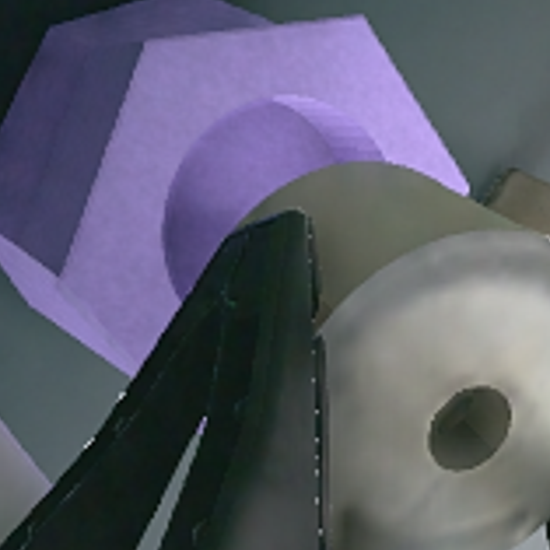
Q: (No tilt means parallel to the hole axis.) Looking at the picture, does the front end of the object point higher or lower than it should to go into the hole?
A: higher

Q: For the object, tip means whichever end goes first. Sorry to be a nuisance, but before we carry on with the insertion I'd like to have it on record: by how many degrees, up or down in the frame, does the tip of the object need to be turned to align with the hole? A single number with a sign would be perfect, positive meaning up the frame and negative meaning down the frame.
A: -11°

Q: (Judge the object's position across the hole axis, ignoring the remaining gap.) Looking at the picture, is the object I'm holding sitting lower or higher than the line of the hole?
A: lower

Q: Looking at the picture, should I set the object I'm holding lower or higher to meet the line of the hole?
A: higher

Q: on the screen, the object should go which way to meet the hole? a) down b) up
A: b

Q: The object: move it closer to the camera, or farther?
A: Farther

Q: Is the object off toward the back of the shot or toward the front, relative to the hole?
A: Toward the front
